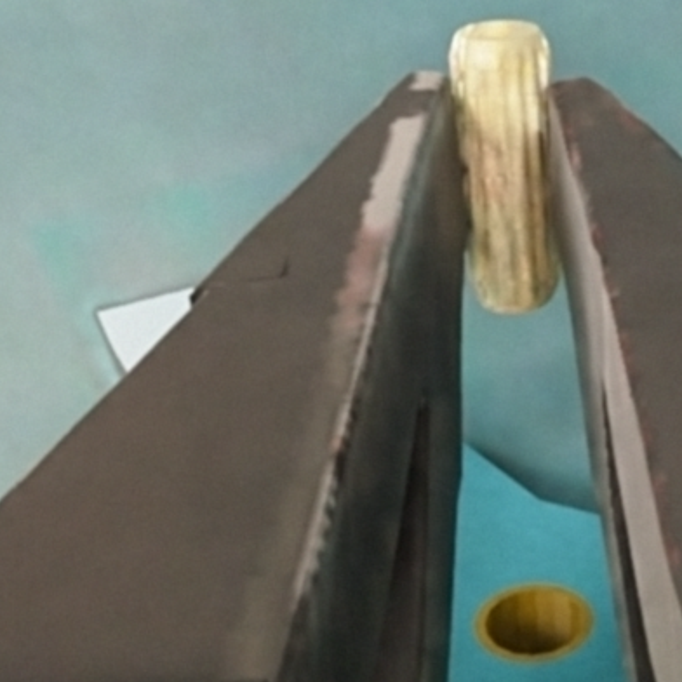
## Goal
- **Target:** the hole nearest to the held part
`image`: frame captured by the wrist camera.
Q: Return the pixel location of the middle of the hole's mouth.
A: (534, 621)
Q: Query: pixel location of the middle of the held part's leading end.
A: (516, 295)
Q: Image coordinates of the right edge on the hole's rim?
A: (583, 617)
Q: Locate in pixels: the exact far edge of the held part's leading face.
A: (515, 275)
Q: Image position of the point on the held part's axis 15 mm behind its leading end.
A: (505, 133)
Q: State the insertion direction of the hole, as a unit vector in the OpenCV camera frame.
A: [0.05, 0.95, 0.30]
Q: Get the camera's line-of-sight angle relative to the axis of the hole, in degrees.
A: 52
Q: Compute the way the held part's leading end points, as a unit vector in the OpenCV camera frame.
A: [0.06, 0.93, 0.37]
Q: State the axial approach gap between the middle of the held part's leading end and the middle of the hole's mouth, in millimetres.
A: 33.6
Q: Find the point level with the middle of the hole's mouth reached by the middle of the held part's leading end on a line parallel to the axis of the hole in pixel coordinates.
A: (537, 621)
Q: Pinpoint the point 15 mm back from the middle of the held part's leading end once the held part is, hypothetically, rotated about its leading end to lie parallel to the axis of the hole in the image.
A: (506, 128)
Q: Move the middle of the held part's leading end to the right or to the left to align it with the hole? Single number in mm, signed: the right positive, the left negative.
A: -0.3
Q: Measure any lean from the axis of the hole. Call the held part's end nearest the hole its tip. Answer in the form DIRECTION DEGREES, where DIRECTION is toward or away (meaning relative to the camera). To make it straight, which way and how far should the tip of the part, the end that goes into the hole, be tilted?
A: toward 5
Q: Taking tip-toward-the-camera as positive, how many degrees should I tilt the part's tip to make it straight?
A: 5 degrees
